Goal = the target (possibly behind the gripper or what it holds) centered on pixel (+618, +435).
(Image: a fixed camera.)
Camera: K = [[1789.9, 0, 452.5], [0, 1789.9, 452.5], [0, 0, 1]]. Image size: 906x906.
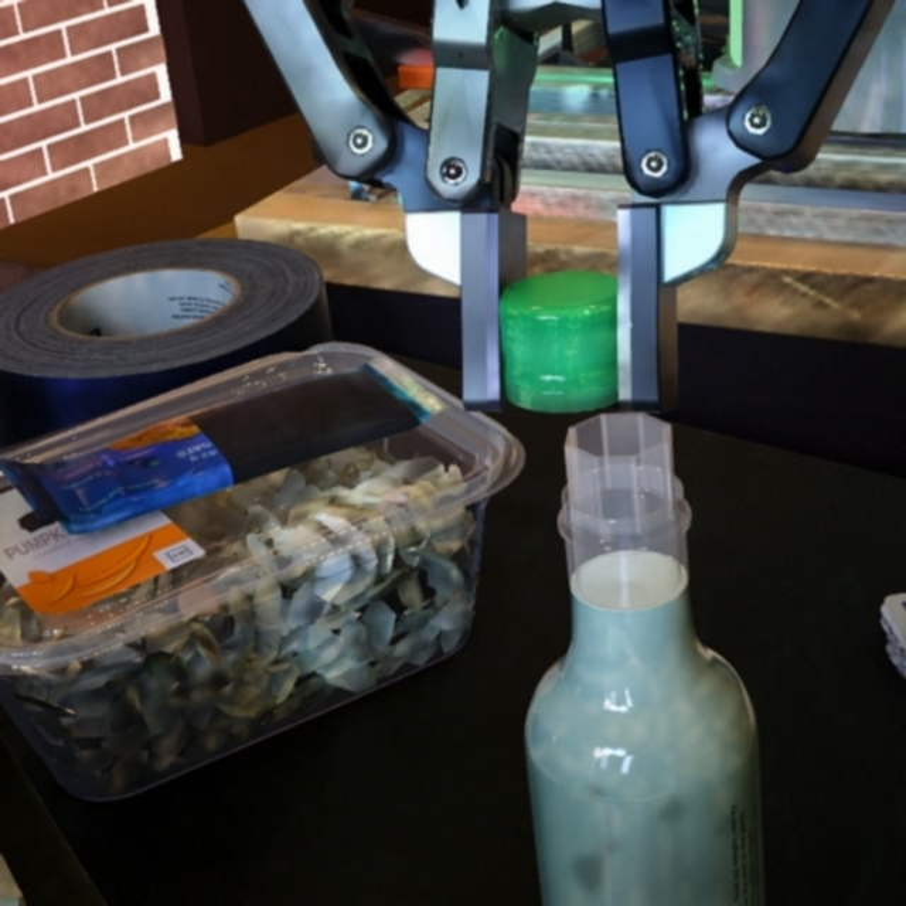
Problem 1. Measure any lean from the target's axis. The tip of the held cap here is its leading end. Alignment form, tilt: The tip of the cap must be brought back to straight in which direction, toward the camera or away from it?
The tip must be brought back 4° away from the camera.

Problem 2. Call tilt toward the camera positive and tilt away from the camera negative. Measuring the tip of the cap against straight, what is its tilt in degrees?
+4°

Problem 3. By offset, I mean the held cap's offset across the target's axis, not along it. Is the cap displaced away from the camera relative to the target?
Yes

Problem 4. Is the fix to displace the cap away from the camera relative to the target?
No

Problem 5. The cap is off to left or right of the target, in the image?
Left
